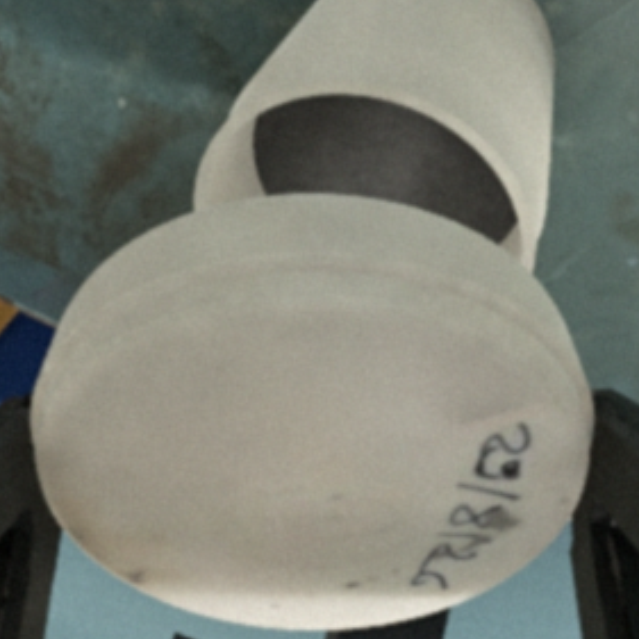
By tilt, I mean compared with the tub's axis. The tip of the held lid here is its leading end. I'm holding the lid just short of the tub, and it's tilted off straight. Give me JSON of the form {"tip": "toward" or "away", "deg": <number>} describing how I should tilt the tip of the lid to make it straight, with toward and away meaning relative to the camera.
{"tip": "toward", "deg": 4}
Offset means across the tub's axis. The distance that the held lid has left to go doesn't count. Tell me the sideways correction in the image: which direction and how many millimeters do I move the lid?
Left, 3 mm
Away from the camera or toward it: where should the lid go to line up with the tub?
Away from it
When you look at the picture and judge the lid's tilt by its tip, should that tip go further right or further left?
The tip should go further right.
